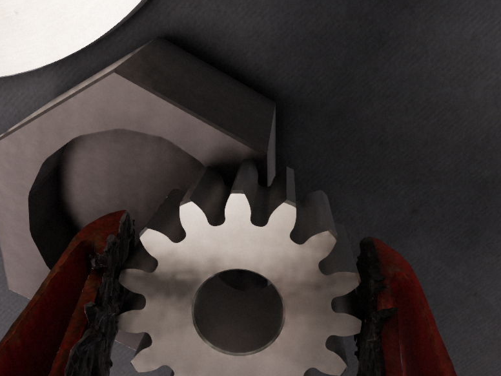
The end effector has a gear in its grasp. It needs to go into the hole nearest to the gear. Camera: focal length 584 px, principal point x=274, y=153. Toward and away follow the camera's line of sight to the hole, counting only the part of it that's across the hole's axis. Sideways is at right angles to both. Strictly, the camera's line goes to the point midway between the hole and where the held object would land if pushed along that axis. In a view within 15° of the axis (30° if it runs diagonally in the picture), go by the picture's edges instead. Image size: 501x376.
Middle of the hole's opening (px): x=129, y=226
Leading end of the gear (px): x=247, y=256
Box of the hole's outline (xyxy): [28, 129, 231, 311]
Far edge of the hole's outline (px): x=103, y=306
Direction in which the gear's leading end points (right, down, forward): [0.02, -0.20, 0.98]
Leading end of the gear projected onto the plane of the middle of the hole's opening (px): x=249, y=247
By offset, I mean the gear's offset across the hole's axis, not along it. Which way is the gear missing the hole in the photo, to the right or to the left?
It's missing it to the right.
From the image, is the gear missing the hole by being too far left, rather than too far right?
No
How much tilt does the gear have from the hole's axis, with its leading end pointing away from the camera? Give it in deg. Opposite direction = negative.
+9
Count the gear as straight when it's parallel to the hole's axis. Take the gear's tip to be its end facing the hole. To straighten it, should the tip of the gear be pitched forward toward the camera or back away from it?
The tip should be pitched forward toward the camera.
